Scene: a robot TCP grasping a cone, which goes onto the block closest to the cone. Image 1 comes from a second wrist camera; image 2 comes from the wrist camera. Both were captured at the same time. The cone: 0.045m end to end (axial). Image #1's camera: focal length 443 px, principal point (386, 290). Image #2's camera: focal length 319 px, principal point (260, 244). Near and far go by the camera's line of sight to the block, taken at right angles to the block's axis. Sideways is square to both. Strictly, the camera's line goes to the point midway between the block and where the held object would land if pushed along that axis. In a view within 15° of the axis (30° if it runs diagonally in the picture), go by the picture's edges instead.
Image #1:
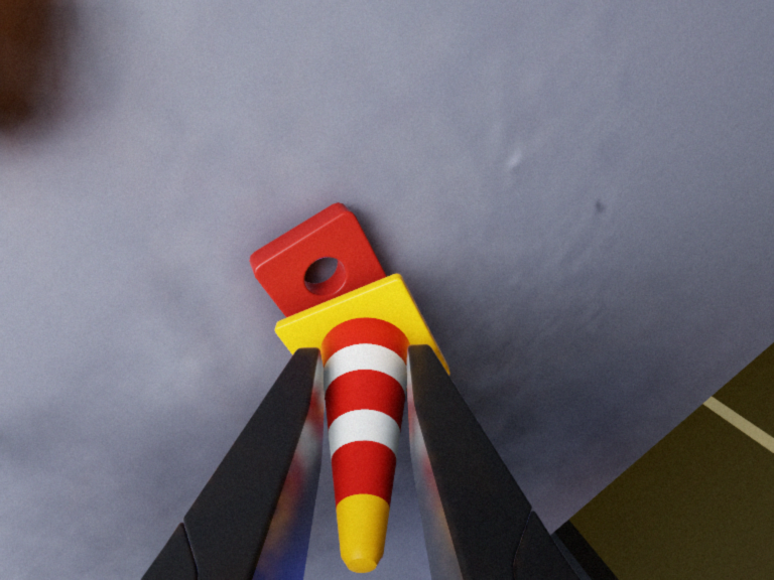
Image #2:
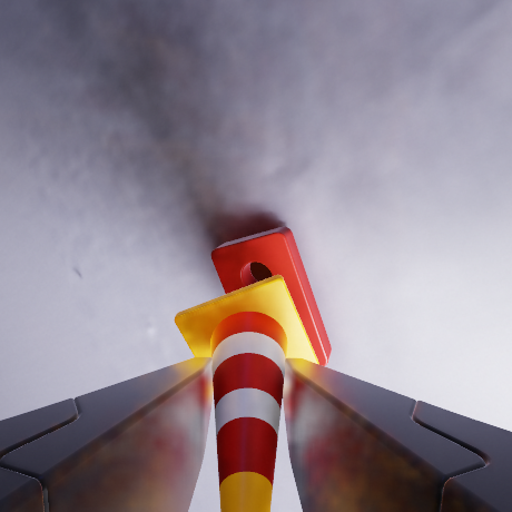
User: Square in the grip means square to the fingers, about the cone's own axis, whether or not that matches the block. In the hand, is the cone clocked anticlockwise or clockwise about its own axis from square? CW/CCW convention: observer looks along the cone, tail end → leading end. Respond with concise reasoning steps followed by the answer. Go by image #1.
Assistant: Across its leading end, its midline runs from (308, 367) to (426, 323)
Square in the fingers, that would run from (300, 348) to (431, 344)
So it's rolled about 24° anticlockwise
Final answer: anticlockwise

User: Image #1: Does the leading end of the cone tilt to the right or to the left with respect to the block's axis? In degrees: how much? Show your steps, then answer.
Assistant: Leading end at (366, 346)
30 mm back along its center line: (363, 469)
If it were straight, that would be at (435, 452)
The difference has a component of 68.6 px to the left
At about 6.37 px/mm, that's 68.6 / 6.37 = 10.8 mm
Its tail end leans asin(10.8 / 30) = 21° that way, so its leading end points to the right
Final answer: 21° right

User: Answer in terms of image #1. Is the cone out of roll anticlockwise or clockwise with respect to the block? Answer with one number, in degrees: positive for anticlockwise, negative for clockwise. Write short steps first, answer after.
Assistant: Across its leading end, its midline runs from (308, 367) to (426, 323)
Matched to the block, that would run from (308, 367) to (427, 323)
So it's rolled about 0°
Final answer: 0

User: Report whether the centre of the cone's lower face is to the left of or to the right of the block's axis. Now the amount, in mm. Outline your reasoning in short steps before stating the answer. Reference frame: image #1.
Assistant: Leading end at (366, 346), block at (344, 307)
Gap along the axis ≈ 16.0 mm
Pushed straight on, it lands at (341, 308)
Its miss has a component of 2.9 px to the left
Scale that way ≈ 4.15 px/mm
Offset = 2.9 / 4.15 = 0.7 mm
Final answer: 0.7 mm left

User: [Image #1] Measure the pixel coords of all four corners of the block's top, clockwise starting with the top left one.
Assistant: (248, 272), (350, 208), (417, 333), (339, 386)

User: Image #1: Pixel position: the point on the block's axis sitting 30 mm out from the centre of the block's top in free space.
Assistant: (396, 386)

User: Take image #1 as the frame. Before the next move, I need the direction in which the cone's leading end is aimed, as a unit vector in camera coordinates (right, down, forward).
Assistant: [-0.03, -0.54, 0.84]

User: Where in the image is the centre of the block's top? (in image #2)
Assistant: (268, 308)

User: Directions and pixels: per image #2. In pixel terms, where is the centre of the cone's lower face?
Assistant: (249, 338)

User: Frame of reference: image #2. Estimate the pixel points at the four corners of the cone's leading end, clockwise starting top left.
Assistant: (174, 313), (281, 272), (319, 362), (221, 396)

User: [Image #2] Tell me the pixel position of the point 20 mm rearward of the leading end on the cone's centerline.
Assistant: (247, 400)

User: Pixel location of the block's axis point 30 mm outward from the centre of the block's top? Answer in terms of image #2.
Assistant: (220, 375)

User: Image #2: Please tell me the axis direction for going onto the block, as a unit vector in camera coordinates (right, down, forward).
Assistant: [0.36, -0.31, 0.88]

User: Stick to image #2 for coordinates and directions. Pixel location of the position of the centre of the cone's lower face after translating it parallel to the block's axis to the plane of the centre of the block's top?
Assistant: (270, 308)
